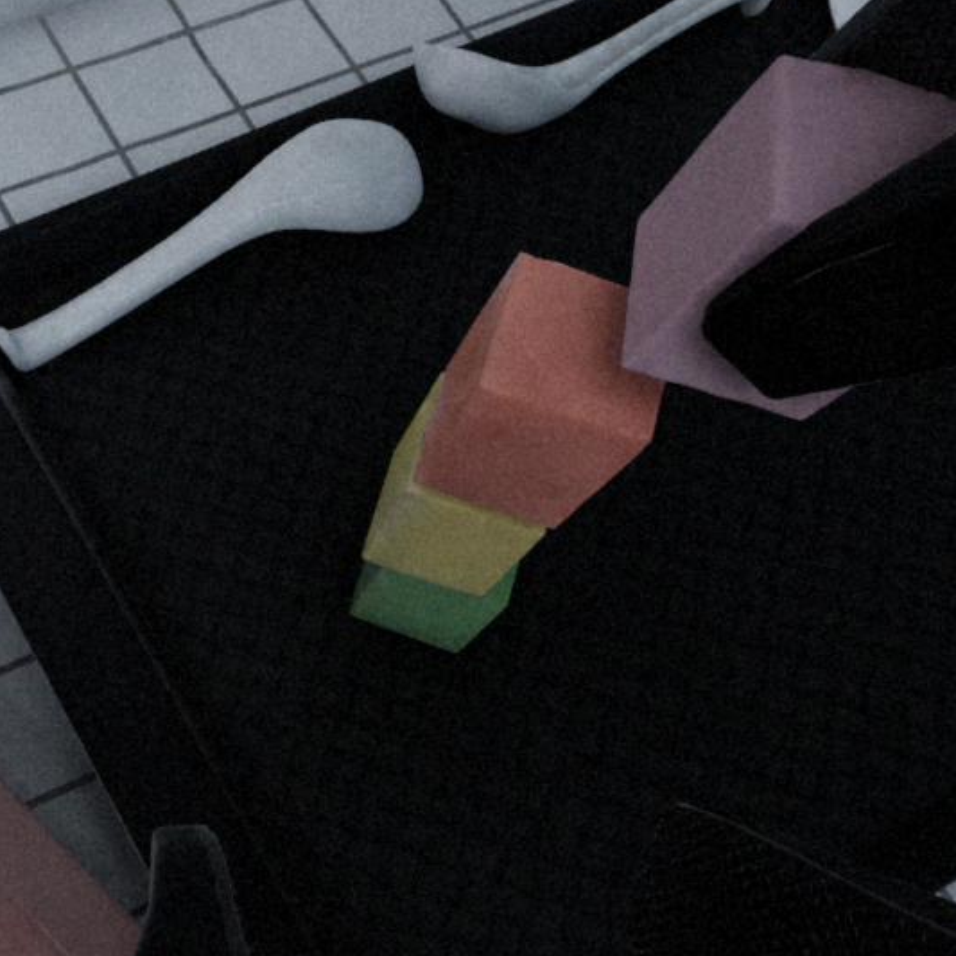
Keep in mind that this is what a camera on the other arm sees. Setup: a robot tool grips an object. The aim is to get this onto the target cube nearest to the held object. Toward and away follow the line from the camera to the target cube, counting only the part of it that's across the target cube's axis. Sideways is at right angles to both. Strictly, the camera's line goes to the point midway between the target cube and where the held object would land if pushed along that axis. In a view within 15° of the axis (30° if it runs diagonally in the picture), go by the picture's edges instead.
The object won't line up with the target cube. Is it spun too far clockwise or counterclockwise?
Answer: It's spun 5° too far counterclockwise.

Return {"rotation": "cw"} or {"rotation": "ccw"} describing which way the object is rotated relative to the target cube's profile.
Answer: {"rotation": "ccw"}

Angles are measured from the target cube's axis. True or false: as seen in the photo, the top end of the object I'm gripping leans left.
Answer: False

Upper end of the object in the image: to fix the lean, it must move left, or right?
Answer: left

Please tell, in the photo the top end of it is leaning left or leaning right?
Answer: right

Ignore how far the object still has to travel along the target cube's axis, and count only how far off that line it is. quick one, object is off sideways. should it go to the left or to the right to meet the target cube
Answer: to the left

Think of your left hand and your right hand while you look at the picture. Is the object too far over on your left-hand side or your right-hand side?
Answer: It's too far over on the right-hand side.

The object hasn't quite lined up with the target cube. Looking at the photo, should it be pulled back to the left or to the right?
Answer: It should be pulled back to the left.
